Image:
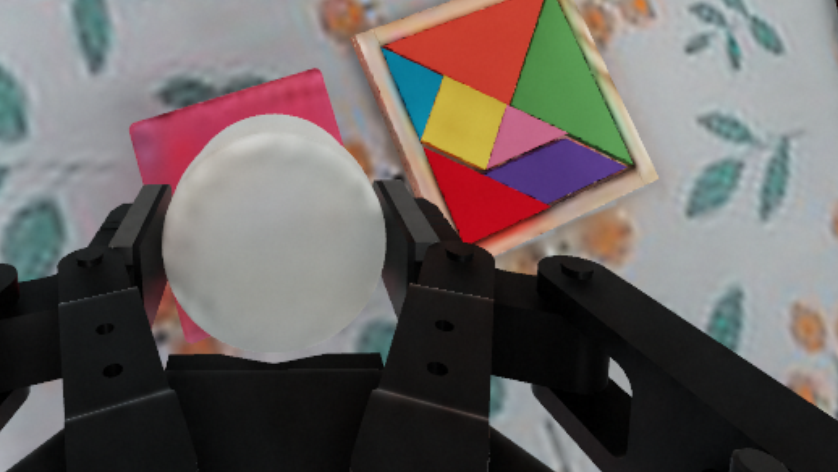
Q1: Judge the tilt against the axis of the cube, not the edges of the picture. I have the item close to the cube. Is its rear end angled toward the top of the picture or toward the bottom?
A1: Bottom

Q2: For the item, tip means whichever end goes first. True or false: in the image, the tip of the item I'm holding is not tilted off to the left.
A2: True

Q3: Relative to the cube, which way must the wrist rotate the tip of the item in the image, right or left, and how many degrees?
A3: Left, 10 degrees

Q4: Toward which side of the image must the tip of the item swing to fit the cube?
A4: Left
